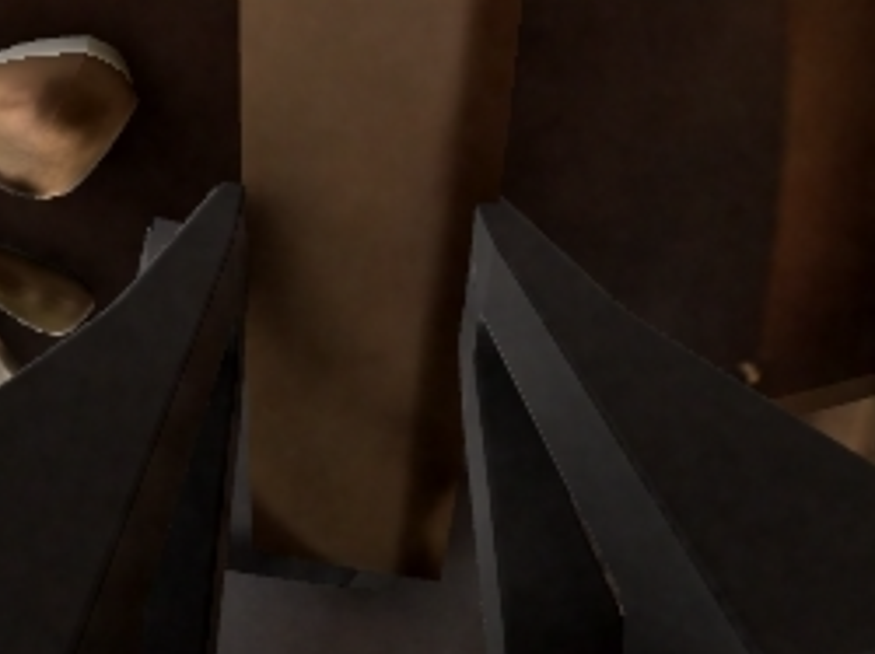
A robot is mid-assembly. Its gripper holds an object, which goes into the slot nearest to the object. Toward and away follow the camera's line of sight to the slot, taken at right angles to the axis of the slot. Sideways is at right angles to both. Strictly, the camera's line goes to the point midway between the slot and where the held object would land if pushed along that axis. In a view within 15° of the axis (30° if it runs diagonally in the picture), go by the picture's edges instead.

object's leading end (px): (353,537)
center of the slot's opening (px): (305,546)
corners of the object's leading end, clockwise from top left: (272,493), (450,522), (440,581), (252,549)
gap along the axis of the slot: 6.1 mm
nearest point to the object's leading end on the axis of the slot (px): (316,528)
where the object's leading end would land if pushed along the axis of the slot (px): (341,554)
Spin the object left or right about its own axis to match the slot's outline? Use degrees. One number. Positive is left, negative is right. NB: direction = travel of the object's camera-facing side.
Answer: -14
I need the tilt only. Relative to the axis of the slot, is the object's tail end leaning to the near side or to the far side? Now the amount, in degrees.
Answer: far side, 2°
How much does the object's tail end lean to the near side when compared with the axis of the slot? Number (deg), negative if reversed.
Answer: -2
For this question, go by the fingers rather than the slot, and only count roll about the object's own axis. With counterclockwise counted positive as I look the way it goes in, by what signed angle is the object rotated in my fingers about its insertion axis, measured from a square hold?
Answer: -12°
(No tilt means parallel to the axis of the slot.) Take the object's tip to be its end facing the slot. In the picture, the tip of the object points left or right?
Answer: right
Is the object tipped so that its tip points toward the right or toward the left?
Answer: Its tip points toward the right.
